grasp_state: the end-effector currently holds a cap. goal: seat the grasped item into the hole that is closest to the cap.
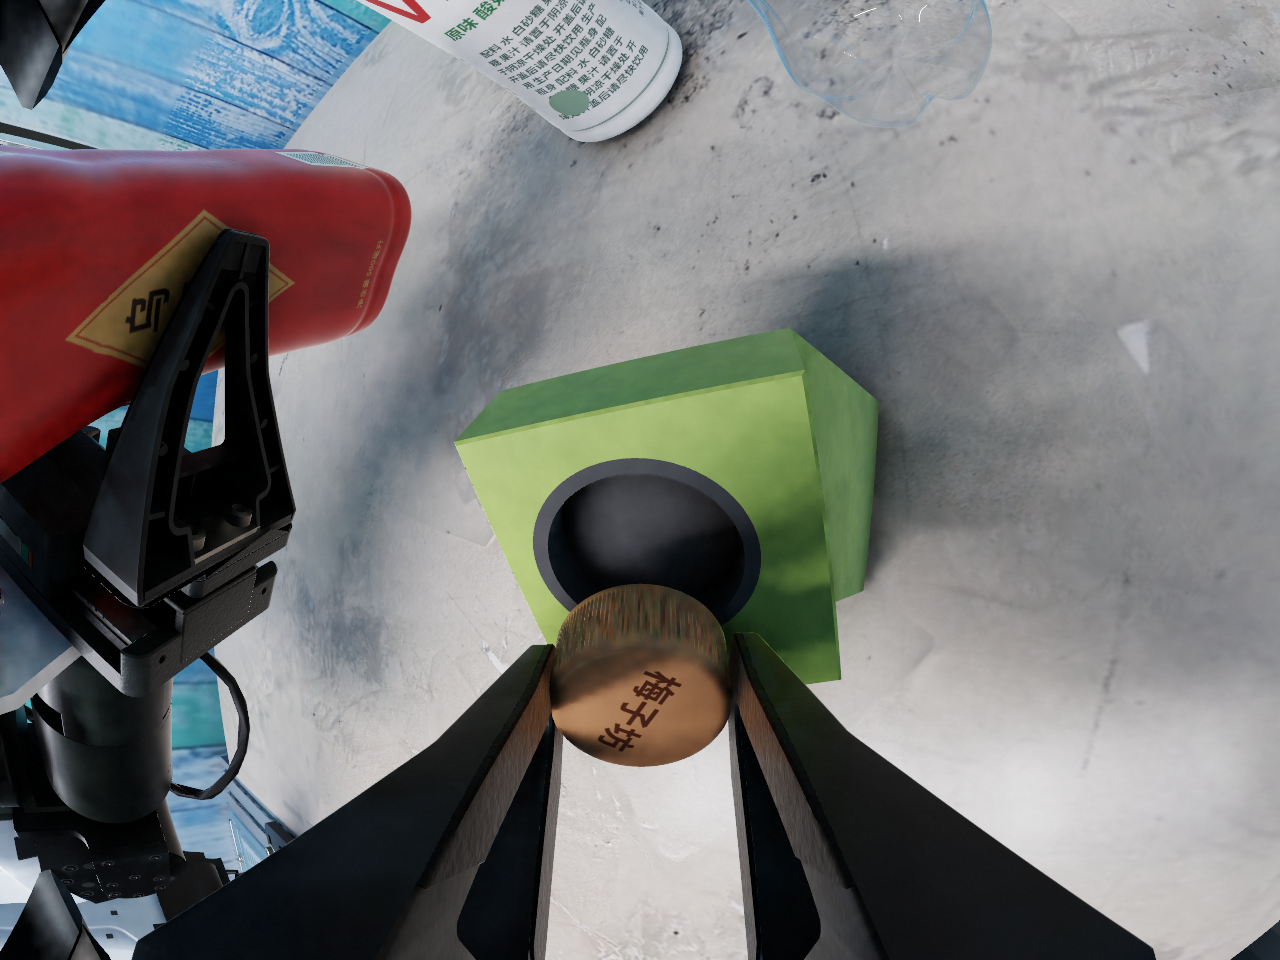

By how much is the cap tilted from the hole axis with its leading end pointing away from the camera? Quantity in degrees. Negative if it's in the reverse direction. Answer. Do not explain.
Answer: 7.6

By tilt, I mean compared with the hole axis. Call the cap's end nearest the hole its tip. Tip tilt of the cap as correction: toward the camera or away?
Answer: As correction, the tip should be tilted 7.6° toward the camera.

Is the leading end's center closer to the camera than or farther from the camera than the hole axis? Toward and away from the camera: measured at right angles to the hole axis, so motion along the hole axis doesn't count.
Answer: farther

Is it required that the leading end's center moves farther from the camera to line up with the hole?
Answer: no

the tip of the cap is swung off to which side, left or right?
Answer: left

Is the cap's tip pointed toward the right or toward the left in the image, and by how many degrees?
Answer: Toward the left, 6.0°

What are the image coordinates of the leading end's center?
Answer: [641, 653]

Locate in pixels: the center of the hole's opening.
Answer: [644, 561]

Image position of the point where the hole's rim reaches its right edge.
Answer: [741, 580]

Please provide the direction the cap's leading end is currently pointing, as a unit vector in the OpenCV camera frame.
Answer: [0.02, -0.39, 0.92]

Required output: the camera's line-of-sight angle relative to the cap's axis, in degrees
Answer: 40.0°

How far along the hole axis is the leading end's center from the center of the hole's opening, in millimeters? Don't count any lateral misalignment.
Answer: 4.3 mm

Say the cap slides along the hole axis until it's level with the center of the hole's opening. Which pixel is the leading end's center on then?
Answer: [644, 636]

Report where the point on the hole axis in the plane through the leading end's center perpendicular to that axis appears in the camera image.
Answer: [640, 577]

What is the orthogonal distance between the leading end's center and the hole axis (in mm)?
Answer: 17.5 mm
